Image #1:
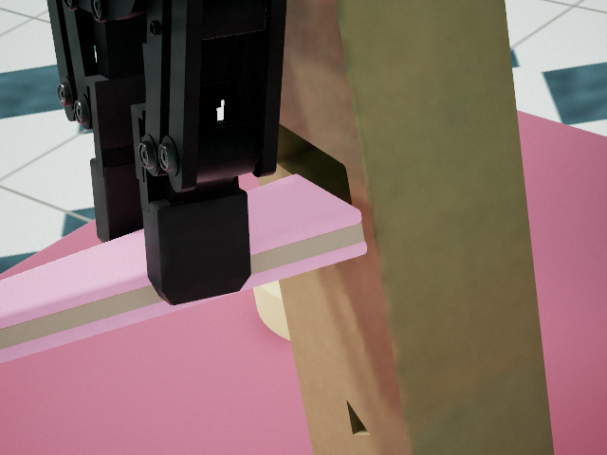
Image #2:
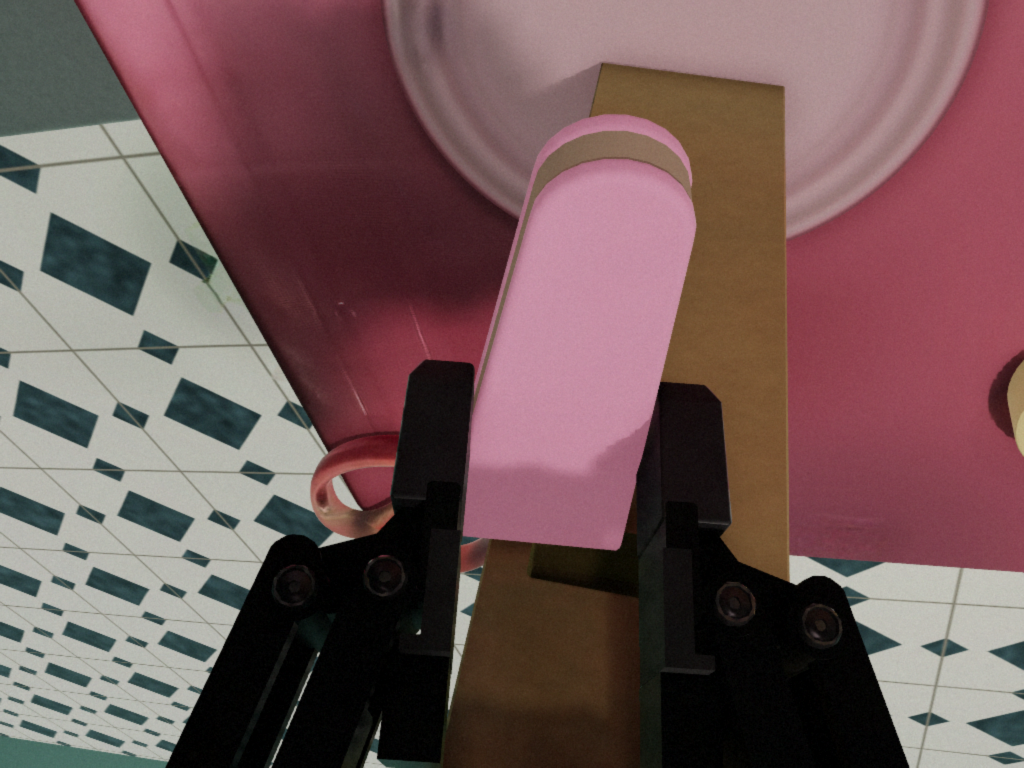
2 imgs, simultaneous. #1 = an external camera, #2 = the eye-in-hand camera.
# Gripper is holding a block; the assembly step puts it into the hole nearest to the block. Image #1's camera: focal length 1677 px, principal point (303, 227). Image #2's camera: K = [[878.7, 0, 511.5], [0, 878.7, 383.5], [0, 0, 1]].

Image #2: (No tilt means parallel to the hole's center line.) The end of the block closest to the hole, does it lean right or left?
It leans left.
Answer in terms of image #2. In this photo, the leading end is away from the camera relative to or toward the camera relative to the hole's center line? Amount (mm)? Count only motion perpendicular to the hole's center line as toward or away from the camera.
Away, 2.1 mm
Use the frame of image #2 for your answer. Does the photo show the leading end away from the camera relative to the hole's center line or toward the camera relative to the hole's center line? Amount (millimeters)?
Away, 2.1 mm
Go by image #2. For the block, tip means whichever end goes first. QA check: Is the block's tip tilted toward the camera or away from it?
The tip is tilted 3° away from the camera.
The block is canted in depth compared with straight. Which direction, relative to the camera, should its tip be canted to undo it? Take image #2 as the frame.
Toward the camera
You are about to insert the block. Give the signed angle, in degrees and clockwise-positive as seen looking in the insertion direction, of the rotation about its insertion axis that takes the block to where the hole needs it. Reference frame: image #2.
+8°
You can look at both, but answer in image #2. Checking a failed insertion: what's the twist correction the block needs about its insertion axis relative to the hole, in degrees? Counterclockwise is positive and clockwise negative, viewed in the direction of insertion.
-8°
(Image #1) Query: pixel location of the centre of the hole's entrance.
(309, 164)
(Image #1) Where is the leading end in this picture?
(333, 211)
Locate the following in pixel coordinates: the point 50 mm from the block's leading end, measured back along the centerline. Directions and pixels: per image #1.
(101, 287)
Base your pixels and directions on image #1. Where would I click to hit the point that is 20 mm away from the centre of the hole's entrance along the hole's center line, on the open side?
(227, 199)
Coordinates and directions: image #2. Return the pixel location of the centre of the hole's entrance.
(624, 562)
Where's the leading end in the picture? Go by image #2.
(531, 518)
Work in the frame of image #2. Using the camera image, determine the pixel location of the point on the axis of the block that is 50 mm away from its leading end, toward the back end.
(581, 339)
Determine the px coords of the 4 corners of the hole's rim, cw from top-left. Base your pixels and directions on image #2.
(537, 516), (721, 549), (718, 613), (525, 576)
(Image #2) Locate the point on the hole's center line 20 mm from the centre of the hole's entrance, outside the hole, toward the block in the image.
(641, 501)
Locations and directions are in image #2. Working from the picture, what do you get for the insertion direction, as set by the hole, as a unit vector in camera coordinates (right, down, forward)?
[-0.03, 0.63, 0.77]
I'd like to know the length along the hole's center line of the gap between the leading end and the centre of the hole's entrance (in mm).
4.9 mm
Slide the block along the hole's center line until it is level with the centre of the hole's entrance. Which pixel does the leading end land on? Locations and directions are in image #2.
(530, 533)
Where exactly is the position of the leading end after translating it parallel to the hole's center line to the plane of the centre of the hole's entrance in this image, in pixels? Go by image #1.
(353, 202)
